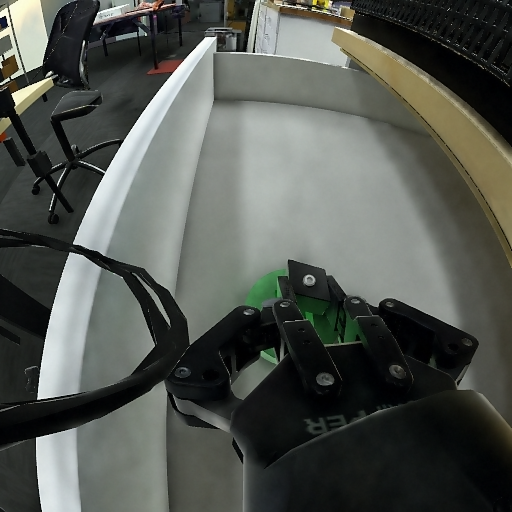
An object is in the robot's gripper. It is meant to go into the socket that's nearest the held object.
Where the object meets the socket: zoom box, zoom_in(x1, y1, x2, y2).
zoom_in(260, 250, 370, 360)
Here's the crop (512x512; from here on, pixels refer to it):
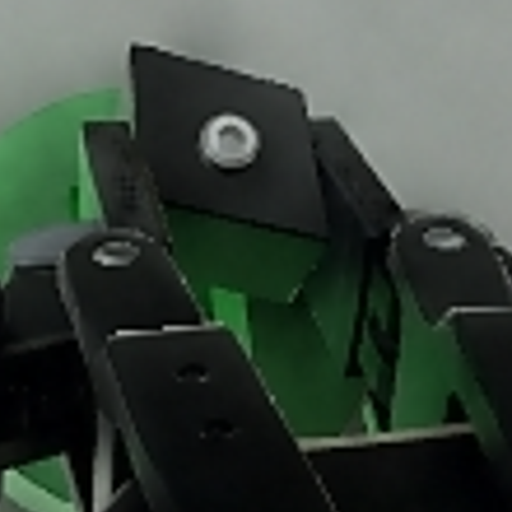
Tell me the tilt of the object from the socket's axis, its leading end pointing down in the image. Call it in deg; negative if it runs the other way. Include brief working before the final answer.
Leading end at (200, 212)
20 mm back along its center line: (223, 153)
If it were straight, that would be at (235, 157)
The difference has a component of 3.4 px up in the image
At about 6.53 px/mm, that's 3.4 / 6.53 = 0.5 mm
Its top leans asin(0.5 / 20) = 1° that way, so its leading end points down in the image
So: +1
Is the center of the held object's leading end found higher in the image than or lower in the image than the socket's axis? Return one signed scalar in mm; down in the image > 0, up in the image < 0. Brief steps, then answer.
Leading end at (200, 212), socket at (161, 290)
Gap along the axis ≈ 4.9 mm
Pushed straight in, it lands at (192, 224)
Its miss has a component of 67.2 px up in the image
Scale that way ≈ 6.02 px/mm
Offset = 67.2 / 6.02 = 11.2 mm
So: -11.2
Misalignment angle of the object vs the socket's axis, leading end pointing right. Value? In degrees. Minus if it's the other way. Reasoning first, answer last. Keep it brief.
Leading end at (200, 212)
20 mm back along its center line: (223, 153)
If it were straight, that would be at (235, 157)
The difference has a component of 11.4 px left
At about 6.85 px/mm, that's 11.4 / 6.85 = 1.7 mm
Its top leans asin(1.7 / 20) = 5° that way, so its leading end points right
So: +5
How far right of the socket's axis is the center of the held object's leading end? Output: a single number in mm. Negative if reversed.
+5.7
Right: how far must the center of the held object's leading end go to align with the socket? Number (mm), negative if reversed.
-5.7
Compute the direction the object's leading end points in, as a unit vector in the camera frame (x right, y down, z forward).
[0.00, 0.54, 0.84]
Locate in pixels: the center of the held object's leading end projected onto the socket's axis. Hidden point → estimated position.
(168, 280)
